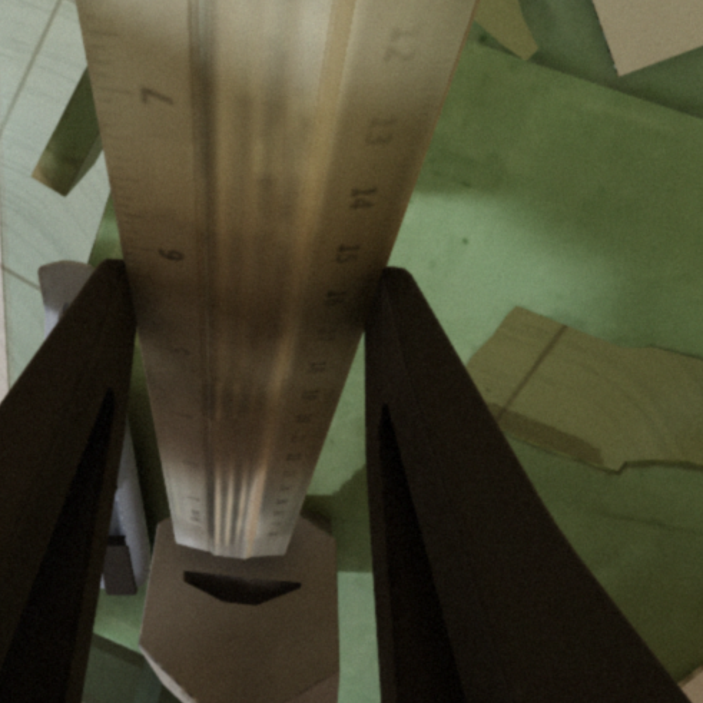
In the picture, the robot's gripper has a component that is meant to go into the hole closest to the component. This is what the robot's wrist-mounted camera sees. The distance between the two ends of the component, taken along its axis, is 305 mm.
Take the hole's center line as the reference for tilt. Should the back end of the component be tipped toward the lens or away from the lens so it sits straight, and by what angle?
Away from the lens, 8°

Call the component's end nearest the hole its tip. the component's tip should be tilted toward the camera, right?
yes

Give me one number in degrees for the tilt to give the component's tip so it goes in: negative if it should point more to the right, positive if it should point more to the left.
-4°

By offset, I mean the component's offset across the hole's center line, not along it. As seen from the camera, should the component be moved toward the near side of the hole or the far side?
near

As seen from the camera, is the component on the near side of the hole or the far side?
far

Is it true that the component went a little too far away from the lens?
Yes
